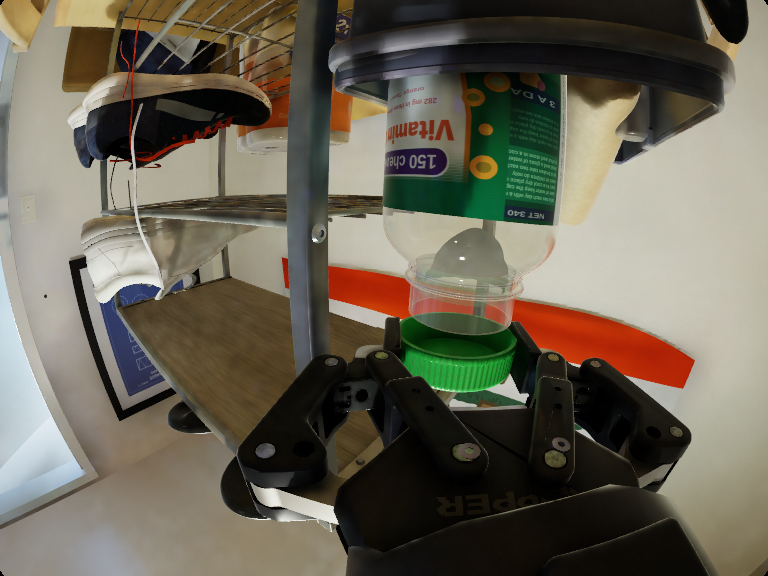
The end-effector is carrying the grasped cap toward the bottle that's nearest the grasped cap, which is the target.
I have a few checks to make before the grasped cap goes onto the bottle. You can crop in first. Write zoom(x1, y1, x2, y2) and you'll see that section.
zoom(380, 240, 570, 430)
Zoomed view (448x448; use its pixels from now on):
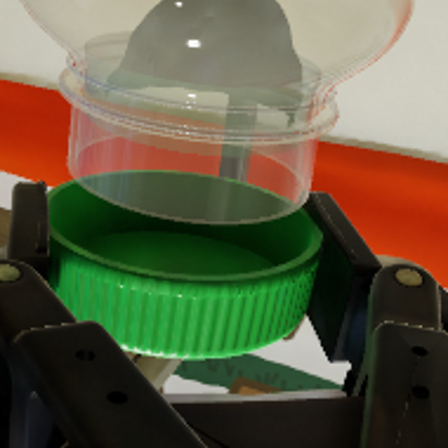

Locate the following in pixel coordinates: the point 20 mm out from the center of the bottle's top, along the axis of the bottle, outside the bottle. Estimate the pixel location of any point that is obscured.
(176, 259)

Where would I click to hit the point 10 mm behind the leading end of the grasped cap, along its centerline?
(175, 260)

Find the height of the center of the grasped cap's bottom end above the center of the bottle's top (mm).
8 mm

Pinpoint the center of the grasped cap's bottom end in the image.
(180, 215)

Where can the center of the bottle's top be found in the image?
(188, 172)

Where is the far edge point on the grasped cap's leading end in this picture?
(186, 171)

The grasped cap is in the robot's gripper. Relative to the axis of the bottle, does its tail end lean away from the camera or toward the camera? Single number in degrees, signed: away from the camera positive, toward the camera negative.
-3

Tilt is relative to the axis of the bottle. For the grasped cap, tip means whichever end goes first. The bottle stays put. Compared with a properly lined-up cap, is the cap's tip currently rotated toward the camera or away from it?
The tip is rotated 3° away from the camera.

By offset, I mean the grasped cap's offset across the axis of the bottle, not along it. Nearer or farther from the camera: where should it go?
farther

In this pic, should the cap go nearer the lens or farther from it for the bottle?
Farther

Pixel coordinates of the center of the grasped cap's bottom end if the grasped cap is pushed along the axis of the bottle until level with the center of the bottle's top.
(185, 179)
